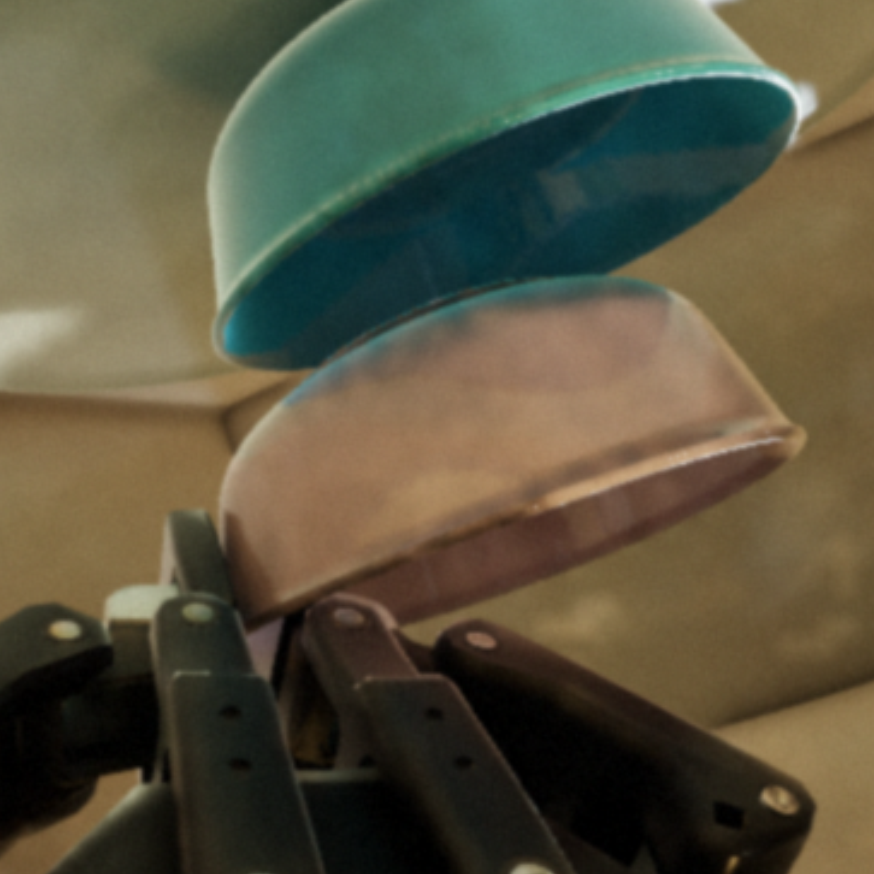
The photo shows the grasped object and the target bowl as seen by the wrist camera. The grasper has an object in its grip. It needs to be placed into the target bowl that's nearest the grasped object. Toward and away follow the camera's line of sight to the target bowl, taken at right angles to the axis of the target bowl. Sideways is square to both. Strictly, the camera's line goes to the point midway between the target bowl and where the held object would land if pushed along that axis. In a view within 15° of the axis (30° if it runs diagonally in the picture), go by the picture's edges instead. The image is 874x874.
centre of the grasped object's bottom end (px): (442, 364)
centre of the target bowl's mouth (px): (518, 246)
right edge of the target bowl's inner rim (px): (785, 138)
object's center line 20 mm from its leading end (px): (480, 460)
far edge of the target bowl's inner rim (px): (528, 307)
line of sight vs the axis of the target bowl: 76°
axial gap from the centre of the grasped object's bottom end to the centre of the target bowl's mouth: 12.0 mm
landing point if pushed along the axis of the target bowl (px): (419, 307)

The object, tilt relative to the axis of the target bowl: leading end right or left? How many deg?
1° left

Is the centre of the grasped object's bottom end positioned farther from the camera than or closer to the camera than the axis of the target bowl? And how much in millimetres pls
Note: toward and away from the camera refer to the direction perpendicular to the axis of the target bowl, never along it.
13.9 mm farther

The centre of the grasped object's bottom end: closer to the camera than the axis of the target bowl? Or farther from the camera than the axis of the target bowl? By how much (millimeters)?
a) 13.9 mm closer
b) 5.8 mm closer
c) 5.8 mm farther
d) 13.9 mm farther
d

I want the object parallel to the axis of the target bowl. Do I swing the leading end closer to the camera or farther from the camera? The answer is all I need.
closer

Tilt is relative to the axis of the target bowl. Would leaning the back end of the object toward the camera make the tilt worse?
Yes
